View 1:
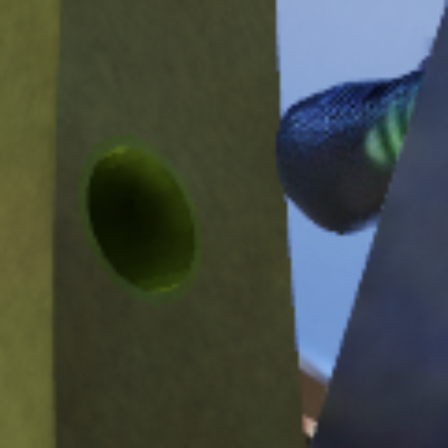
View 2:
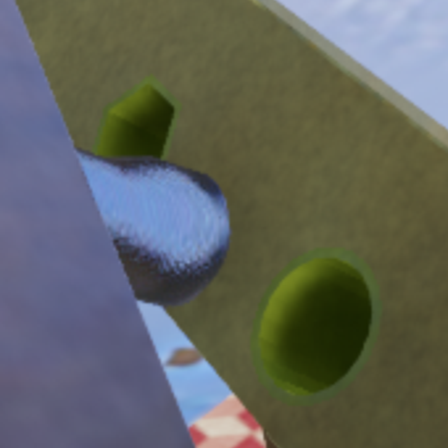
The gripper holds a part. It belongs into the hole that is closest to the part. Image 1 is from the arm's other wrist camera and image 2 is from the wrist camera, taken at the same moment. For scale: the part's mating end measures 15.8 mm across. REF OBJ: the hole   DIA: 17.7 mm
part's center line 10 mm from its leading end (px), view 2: (131, 224)
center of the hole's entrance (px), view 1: (142, 219)
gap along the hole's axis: 23 mm

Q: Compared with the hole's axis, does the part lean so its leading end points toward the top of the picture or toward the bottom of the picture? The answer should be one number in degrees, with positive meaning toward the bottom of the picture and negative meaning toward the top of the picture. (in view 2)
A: -7
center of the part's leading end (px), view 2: (196, 243)
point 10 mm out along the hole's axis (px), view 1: (205, 200)
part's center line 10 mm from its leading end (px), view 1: (377, 148)
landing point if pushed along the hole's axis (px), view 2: (323, 303)
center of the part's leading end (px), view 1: (312, 172)
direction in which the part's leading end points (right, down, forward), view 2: [0.74, 0.23, 0.63]
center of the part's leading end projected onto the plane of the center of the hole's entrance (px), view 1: (159, 219)
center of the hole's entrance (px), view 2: (313, 325)
